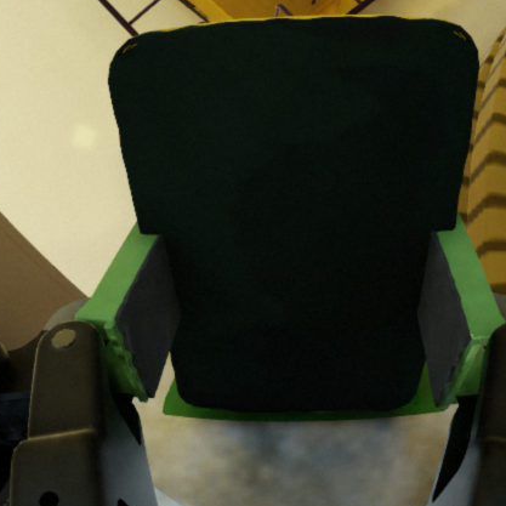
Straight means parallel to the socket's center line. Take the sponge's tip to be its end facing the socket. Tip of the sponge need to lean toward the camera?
Yes
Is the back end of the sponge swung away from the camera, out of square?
No
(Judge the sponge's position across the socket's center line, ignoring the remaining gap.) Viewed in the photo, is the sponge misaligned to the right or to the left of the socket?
Left
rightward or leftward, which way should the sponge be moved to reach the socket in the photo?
rightward
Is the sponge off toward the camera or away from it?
toward
